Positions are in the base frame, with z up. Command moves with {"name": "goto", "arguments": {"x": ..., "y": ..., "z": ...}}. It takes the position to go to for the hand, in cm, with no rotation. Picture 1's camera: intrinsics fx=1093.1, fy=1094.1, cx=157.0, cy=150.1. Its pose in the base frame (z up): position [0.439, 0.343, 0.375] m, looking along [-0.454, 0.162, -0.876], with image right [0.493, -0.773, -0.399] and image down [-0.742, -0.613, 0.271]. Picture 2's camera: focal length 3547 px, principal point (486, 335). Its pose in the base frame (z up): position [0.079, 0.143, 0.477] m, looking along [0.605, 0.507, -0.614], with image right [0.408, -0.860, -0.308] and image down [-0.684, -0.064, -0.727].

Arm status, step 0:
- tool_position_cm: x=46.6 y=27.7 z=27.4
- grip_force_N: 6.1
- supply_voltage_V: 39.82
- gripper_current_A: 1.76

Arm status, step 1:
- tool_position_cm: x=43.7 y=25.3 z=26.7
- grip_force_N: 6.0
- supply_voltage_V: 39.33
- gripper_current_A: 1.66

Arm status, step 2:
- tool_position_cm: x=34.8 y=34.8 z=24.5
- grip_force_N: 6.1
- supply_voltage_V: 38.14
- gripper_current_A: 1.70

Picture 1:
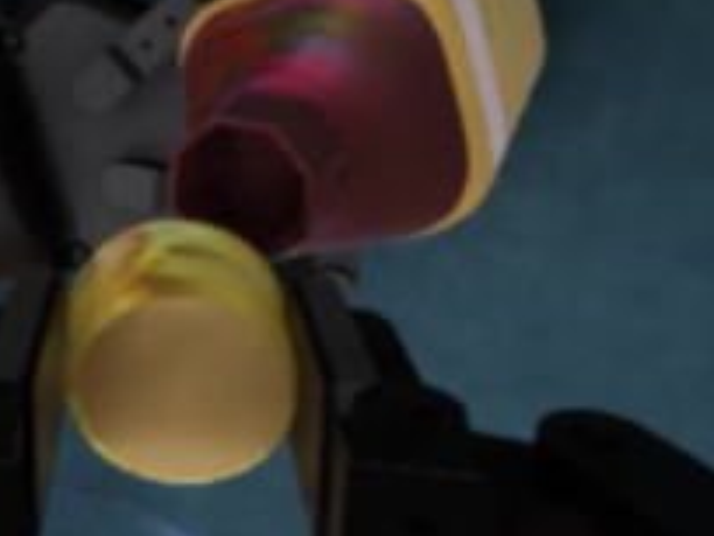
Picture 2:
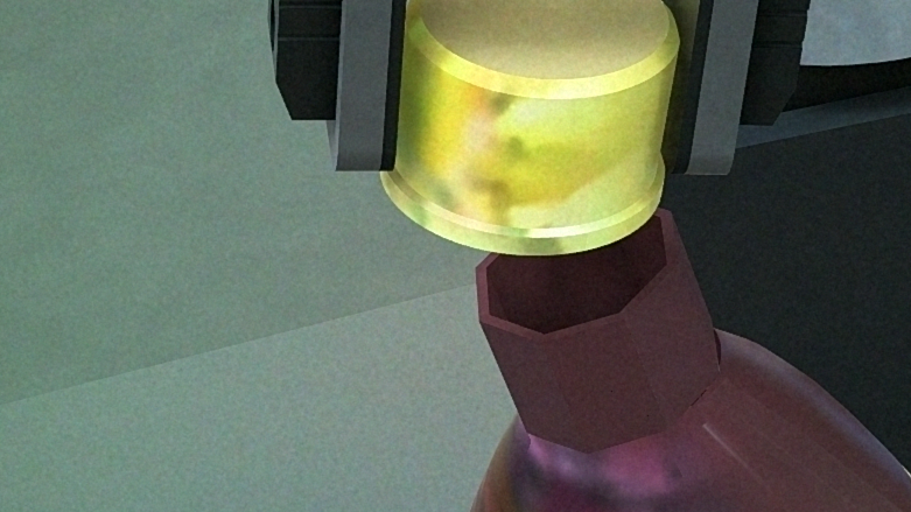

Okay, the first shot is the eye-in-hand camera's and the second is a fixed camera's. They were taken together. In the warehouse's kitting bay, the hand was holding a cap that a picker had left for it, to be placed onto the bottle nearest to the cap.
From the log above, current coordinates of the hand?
x=34.8 y=34.8 z=24.5

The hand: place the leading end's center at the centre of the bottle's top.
{"name": "goto", "arguments": {"x": 35.9, "y": 35.4, "z": 22.0}}
